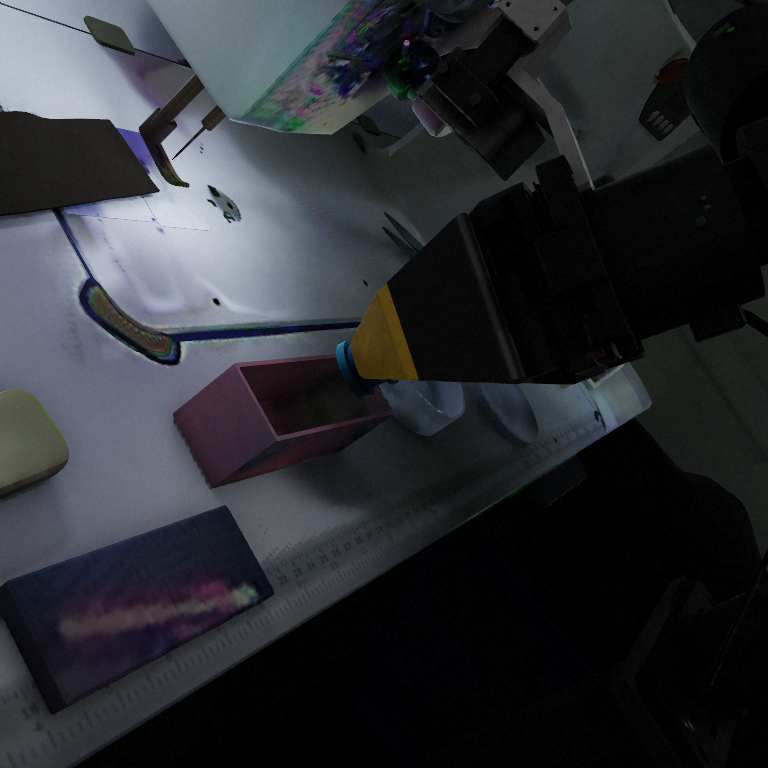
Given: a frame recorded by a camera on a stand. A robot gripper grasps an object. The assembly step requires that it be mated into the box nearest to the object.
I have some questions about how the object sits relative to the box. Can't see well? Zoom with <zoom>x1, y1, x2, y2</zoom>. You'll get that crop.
<zoom>170, 270, 460, 560</zoom>
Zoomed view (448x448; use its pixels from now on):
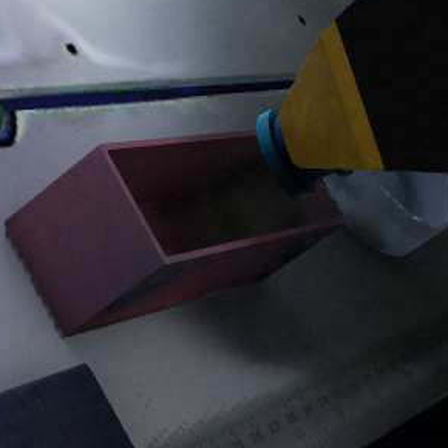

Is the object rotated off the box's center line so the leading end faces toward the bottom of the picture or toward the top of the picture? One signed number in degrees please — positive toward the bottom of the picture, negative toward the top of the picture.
-11

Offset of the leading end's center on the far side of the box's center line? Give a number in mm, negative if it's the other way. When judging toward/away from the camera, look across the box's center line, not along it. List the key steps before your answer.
Leading end at [281, 156], box at [236, 187]
Gap along the axis ≈ 14.9 mm
Pushed straight in, it lands at [240, 186]
Its miss has a component of 3.6 px to the far side
Scale that way ≈ 1.82 px/mm
Offset = 3.6 / 1.82 = 2.0 mm
So: +2.0

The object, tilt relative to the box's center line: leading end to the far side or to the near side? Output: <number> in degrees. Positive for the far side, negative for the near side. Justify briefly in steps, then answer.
If it were straight, the object would be seen about 64° from end-on
It's seen about 70° from end-on
Its tail end leans 70 - 64 = 6° to the far side, so its leading end points to the near side
So: -6

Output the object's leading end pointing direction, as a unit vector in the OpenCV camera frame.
[-0.86, 0.40, 0.33]

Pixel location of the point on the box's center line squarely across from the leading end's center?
[277, 156]

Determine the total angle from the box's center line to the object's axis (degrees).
12°
